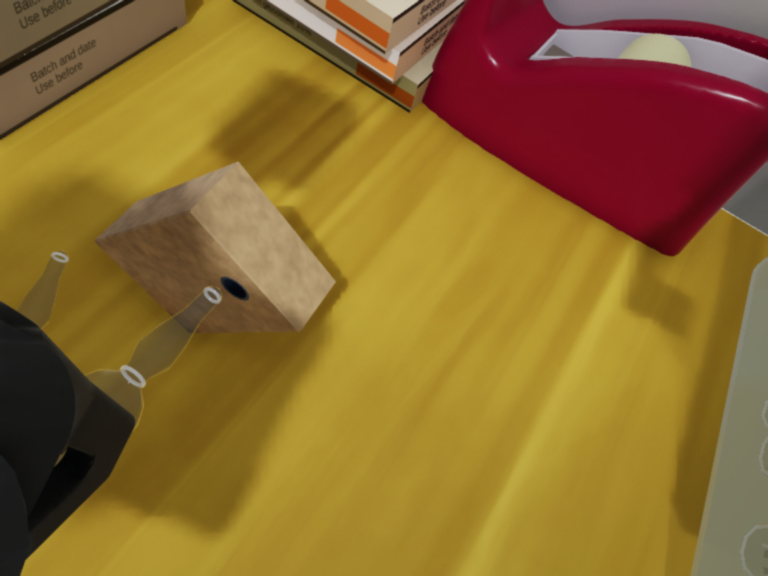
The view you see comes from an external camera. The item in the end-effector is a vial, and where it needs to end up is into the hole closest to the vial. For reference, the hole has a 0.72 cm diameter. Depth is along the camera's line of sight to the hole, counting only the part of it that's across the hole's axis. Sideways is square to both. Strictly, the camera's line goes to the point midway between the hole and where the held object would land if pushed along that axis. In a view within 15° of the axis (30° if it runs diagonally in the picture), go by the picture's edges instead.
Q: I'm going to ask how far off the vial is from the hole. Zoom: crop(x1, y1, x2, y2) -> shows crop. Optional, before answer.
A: crop(130, 240, 290, 400)
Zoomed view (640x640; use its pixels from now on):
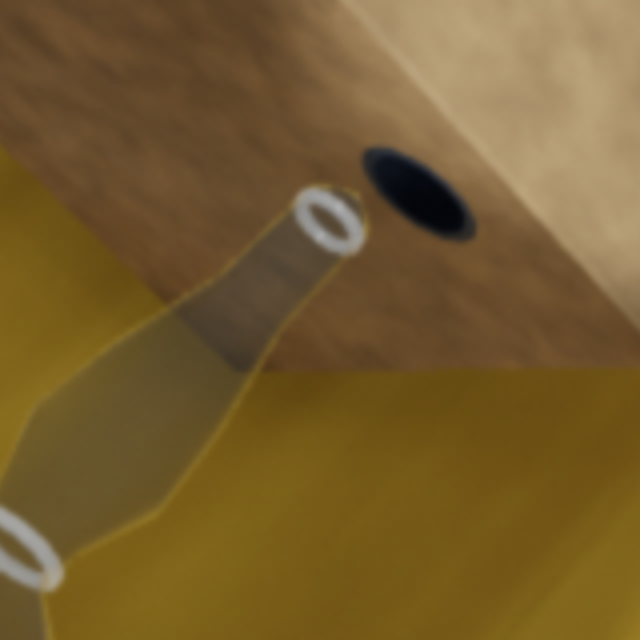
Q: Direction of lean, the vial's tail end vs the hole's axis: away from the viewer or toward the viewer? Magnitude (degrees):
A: Toward, 8°
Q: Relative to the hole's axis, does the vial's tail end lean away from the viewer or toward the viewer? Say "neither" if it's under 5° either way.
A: Toward
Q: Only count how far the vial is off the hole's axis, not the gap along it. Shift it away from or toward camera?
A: Toward
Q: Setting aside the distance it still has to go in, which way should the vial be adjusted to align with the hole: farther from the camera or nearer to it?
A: Nearer
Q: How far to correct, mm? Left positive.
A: -3 mm
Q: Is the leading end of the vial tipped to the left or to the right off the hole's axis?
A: Right
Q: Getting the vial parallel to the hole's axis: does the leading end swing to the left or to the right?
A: Left
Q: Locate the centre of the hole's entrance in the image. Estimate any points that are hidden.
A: (419, 195)
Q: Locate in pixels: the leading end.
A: (357, 192)
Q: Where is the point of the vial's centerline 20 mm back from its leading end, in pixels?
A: (153, 402)
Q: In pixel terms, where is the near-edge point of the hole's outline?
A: (434, 178)
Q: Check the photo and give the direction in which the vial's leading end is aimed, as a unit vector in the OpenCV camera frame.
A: [0.44, -0.63, 0.64]
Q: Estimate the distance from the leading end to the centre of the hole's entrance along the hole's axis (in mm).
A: 1 mm
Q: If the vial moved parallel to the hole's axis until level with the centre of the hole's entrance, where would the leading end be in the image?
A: (368, 180)
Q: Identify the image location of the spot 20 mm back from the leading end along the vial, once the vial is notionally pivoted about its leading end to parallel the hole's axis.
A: (158, 425)
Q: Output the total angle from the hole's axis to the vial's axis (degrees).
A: 8°
